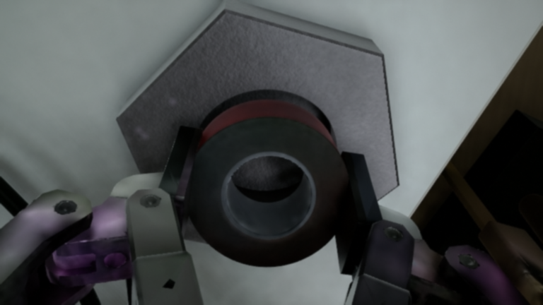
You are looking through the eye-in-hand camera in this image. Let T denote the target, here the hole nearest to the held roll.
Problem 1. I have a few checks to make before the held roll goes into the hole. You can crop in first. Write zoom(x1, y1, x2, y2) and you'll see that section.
zoom(120, 35, 390, 305)
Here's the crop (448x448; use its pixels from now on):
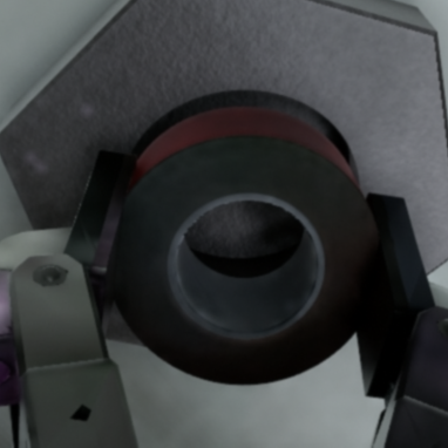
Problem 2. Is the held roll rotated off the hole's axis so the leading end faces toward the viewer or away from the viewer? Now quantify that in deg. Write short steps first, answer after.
Leading end at [241, 221]
20 mm back along its center line: [244, 259]
If it were straight, that would be at [246, 275]
The difference has a component of 15.7 px toward the viewer
At about 4.22 px/mm, that's 15.7 / 4.22 = 3.7 mm
Its tail end leans asin(3.7 / 20) = 11° that way, so its leading end points away from the viewer
So: Away, 11°
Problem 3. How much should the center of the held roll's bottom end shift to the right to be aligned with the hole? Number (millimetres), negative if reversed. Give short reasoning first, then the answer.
Leading end at [241, 221], hole at [241, 198]
Gap along the axis ≈ 10.3 mm
Pushed straight in, it lands at [240, 198]
Its miss has a component of 1.8 px to the left
Scale that way ≈ 4.37 px/mm
Offset = 1.8 / 4.37 = 0.4 mm
So: 0.4
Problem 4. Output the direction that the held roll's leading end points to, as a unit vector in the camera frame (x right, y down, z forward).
[-0.04, -0.33, 0.94]
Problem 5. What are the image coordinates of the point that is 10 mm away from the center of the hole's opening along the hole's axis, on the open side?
[243, 221]
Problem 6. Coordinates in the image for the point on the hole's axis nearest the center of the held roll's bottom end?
[243, 222]
